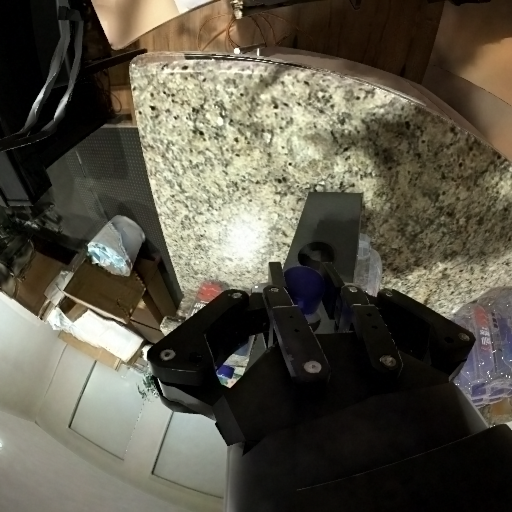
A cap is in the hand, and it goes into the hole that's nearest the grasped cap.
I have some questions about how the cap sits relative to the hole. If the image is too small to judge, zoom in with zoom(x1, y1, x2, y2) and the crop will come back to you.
zoom(260, 270, 360, 370)
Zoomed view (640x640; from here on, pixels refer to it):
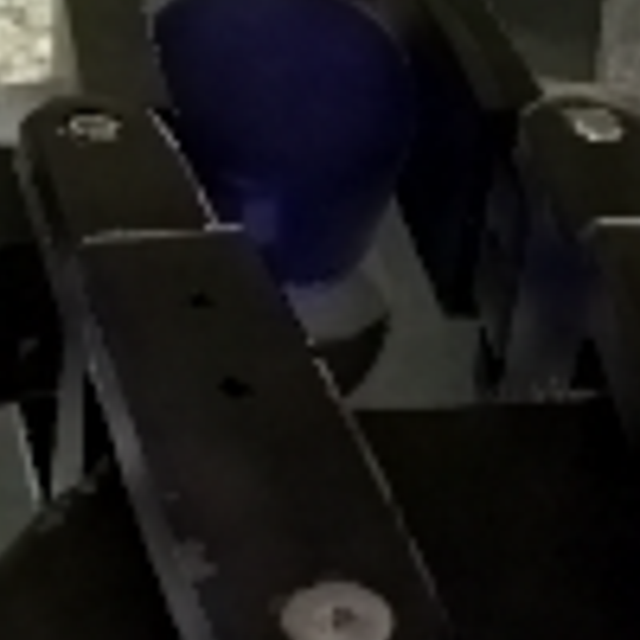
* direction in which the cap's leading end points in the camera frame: [-0.04, 0.73, 0.68]
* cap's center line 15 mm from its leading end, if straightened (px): [223, 113]
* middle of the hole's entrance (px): [248, 309]
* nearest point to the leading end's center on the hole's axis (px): [210, 175]
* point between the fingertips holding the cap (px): [248, 44]
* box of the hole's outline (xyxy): [109, 189, 390, 439]
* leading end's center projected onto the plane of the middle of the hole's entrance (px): [278, 326]
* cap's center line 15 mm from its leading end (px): [269, 101]
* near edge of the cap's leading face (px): [278, 308]
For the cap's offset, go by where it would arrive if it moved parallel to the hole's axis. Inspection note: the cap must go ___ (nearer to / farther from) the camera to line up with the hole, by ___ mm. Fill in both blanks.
Farther from, 3.5 mm
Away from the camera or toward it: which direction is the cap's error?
Toward the camera.
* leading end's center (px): [244, 193]
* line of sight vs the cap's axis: 38.8 degrees
